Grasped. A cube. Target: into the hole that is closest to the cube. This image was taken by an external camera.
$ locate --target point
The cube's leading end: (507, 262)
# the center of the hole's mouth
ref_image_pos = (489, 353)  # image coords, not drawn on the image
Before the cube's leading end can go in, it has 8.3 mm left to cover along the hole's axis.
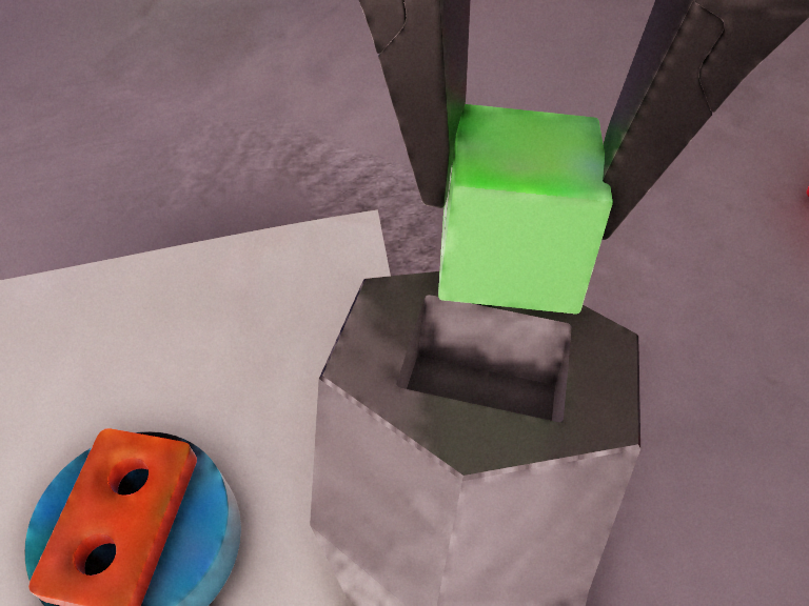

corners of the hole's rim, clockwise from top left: (425, 294), (572, 324), (563, 423), (394, 386)
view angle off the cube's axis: 50°
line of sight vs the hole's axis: 52°
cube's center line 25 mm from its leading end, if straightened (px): (531, 149)
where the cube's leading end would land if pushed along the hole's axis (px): (501, 295)

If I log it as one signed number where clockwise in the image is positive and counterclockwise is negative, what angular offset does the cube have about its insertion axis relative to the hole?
-8°

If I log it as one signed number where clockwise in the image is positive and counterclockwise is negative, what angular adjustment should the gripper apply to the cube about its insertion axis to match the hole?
8°

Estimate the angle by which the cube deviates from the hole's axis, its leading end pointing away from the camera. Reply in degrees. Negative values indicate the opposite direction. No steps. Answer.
8

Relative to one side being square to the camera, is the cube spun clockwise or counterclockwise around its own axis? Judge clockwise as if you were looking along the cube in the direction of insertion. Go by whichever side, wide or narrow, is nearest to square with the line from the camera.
counterclockwise

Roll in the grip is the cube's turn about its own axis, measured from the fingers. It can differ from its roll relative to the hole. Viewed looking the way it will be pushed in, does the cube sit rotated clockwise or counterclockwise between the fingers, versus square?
counterclockwise

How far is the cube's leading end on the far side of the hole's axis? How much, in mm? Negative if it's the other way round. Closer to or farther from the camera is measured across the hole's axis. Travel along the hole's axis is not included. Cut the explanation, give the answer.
19.6

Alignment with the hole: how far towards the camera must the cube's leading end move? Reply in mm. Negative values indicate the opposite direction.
19.6

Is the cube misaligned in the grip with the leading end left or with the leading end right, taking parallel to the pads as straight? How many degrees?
0°
